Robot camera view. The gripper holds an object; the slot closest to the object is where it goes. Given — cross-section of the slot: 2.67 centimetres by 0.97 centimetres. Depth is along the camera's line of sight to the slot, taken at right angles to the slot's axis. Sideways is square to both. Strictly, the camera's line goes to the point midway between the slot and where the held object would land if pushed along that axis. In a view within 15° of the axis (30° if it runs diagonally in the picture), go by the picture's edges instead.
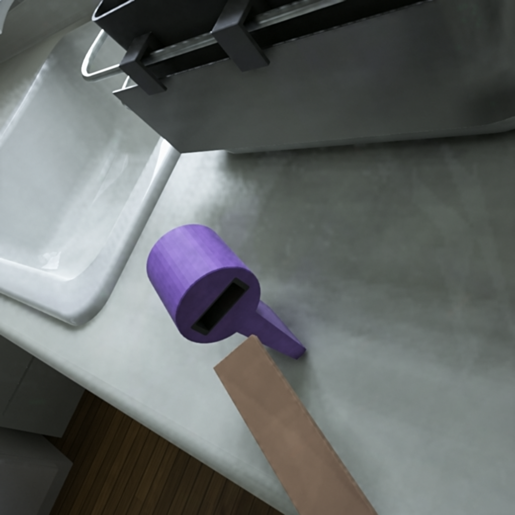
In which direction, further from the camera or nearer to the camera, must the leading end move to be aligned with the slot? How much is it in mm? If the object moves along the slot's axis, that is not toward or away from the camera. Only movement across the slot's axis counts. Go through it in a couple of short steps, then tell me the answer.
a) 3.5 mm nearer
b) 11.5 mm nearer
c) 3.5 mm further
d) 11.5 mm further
Leading end at (234, 351), slot at (220, 307)
Gap along the axis ≈ 29.2 mm
Pushed straight in, it lands at (206, 310)
Its miss has a component of 5.2 px nearer to the camera
Scale that way ≈ 1.5 px/mm
Offset = 5.2 / 1.5 = 3.5 mm
Answer: c

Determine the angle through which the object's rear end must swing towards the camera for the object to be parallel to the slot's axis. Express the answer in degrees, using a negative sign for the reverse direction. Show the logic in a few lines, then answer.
If it were straight, the object would be seen about 52° from end-on
It's seen about 68° from end-on
Its rear end leans 68 - 52 = 16° further from the camera, so its leading end points nearer to the camera
Answer: +16

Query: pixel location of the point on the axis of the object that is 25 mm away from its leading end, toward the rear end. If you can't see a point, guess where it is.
(267, 403)

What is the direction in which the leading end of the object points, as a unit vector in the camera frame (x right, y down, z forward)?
[-0.53, -0.69, 0.50]

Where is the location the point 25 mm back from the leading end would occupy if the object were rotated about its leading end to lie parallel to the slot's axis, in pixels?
(264, 395)
